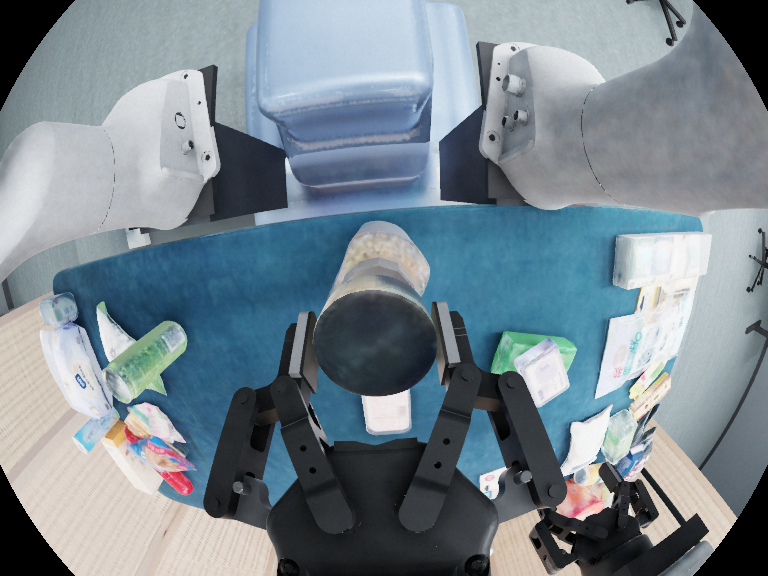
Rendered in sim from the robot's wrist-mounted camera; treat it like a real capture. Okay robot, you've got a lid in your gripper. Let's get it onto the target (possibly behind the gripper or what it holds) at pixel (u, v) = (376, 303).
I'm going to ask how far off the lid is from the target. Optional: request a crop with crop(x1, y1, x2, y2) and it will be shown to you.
crop(270, 240, 480, 450)
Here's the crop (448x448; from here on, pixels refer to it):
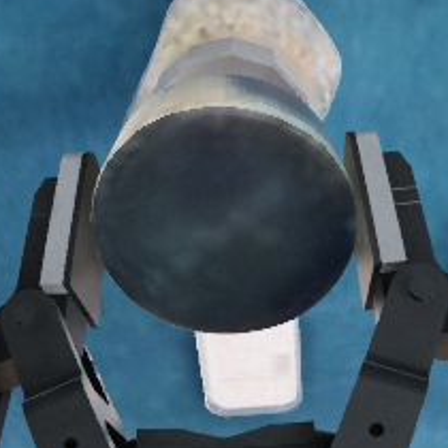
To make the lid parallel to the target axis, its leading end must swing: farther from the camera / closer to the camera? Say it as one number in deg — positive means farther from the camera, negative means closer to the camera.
0
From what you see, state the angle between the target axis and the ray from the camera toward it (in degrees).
21°
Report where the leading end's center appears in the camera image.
(225, 186)
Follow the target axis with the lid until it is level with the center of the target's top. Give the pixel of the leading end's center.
(226, 133)
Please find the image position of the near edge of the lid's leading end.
(228, 73)
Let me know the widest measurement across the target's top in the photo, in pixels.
170 px
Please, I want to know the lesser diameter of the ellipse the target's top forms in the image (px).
158 px
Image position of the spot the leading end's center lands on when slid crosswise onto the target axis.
(226, 188)
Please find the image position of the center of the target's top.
(228, 135)
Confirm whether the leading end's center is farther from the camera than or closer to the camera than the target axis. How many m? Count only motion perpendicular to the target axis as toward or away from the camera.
Closer, 0.0005 m
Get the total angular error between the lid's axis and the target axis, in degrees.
0°
